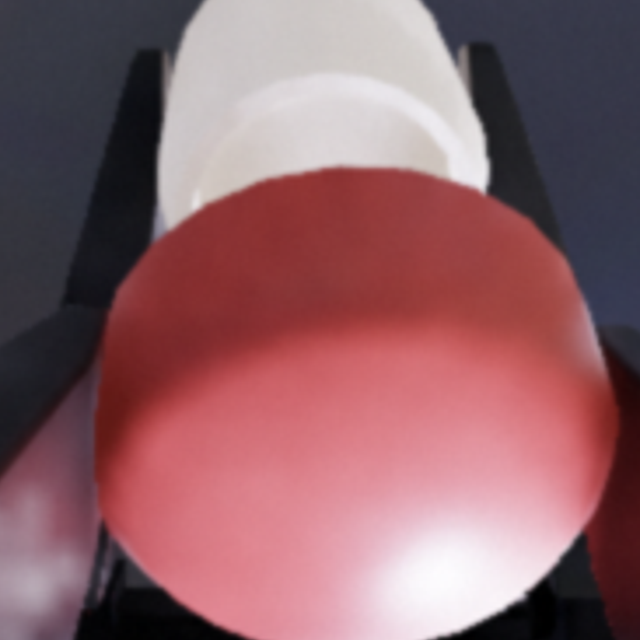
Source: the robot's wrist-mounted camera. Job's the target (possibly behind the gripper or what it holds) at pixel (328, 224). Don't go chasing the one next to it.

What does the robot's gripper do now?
Tilt the gripped piece's rear end 14° nearer to the camera, pivoting on its leading end. Then slide it straight on.
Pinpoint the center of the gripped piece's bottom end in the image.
(347, 372)
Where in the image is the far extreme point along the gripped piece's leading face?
(364, 532)
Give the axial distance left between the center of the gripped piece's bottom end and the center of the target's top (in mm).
34.3 mm
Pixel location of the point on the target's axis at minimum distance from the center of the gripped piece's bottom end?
(344, 370)
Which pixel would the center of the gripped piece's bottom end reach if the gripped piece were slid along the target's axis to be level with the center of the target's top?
(330, 226)
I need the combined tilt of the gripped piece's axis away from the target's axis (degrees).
14°
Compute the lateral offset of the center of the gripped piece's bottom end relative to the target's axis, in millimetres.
0.3 mm
